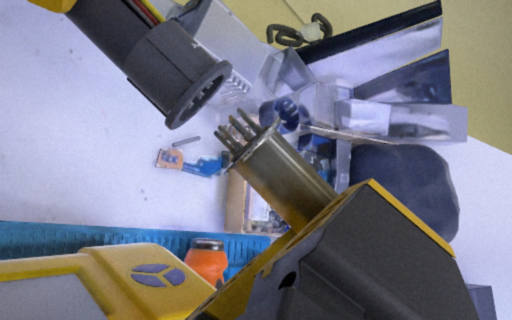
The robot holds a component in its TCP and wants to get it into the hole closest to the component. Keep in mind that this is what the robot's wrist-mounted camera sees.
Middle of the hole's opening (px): (202, 98)
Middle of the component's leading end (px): (226, 119)
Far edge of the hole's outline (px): (205, 101)
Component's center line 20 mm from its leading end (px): (265, 159)
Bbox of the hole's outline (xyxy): [179, 74, 224, 121]
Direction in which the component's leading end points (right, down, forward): [-0.70, -0.72, -0.04]
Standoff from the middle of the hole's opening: 9.8 mm
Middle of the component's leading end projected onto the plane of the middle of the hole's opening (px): (207, 100)
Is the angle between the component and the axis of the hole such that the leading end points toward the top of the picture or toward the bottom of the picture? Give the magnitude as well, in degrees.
2° up
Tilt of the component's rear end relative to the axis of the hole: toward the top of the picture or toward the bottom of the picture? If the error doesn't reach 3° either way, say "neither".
neither
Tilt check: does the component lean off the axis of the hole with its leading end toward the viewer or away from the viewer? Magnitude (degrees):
1° toward
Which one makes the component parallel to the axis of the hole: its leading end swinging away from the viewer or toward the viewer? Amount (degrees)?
1° away
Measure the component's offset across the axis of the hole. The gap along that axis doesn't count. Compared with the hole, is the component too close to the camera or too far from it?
Too far
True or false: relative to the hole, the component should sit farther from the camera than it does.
False
